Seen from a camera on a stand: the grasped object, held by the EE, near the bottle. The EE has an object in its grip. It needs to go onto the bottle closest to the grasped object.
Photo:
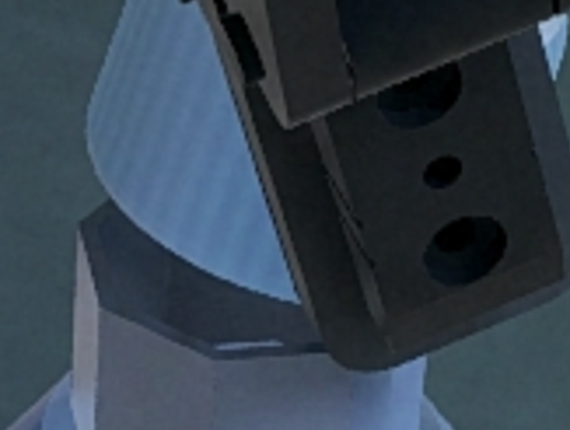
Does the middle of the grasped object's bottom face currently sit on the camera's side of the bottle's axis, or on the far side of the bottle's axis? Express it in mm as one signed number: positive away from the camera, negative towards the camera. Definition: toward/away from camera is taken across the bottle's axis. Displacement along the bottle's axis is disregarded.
0.4
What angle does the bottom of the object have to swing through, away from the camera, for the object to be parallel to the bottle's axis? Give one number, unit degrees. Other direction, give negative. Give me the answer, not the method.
4
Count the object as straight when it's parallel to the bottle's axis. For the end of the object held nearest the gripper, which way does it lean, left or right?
right
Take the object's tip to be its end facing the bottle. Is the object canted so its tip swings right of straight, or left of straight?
Left
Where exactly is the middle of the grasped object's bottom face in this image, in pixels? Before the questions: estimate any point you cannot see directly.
[291, 186]
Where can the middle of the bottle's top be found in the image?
[255, 253]
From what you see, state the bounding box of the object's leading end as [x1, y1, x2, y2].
[82, 63, 497, 316]
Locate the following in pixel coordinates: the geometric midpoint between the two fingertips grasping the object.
[352, 98]
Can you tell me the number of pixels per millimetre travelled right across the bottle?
12.7
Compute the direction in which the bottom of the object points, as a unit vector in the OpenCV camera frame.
[-0.31, 0.80, 0.52]
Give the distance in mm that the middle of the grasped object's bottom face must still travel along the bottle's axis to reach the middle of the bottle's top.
6.5 mm
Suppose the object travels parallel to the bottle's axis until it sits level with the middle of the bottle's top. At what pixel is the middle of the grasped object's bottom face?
[287, 252]
